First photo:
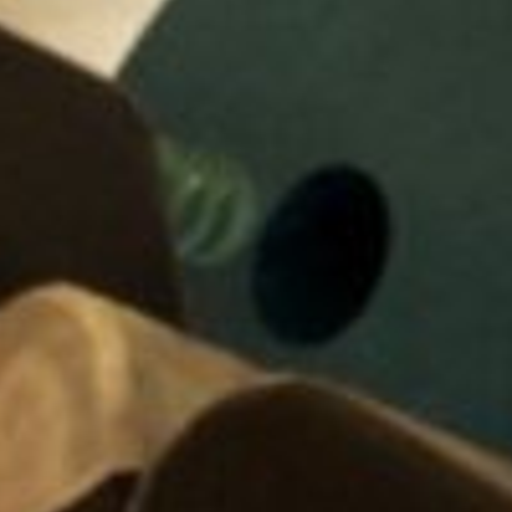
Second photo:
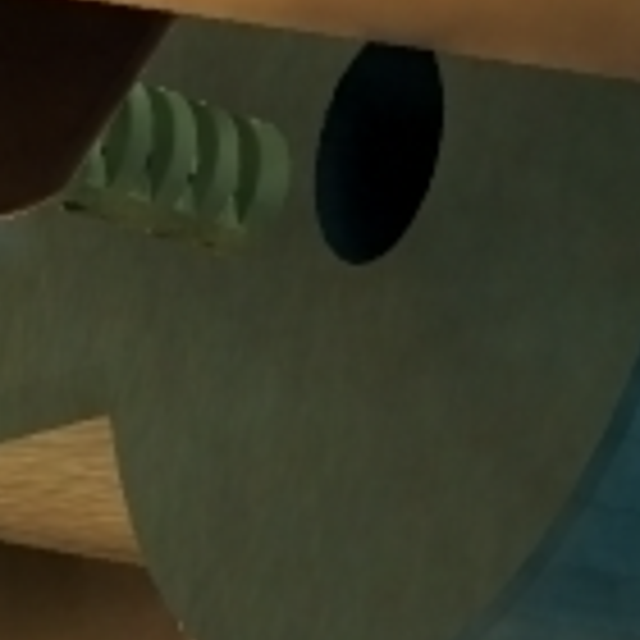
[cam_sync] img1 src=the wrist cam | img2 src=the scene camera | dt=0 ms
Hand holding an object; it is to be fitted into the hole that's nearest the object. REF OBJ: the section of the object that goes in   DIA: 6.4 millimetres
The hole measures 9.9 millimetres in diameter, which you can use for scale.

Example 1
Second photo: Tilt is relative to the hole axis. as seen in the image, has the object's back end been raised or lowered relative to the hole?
it's been raised.
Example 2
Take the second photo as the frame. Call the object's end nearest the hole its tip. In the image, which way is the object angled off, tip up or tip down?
Tip down
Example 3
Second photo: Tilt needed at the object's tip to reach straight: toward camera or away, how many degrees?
Toward, 6°
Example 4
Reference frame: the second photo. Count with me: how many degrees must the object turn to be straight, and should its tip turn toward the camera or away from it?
6 degrees, toward the camera.
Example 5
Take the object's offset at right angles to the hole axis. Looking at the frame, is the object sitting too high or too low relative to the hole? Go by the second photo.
Too low
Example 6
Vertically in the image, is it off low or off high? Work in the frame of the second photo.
Low
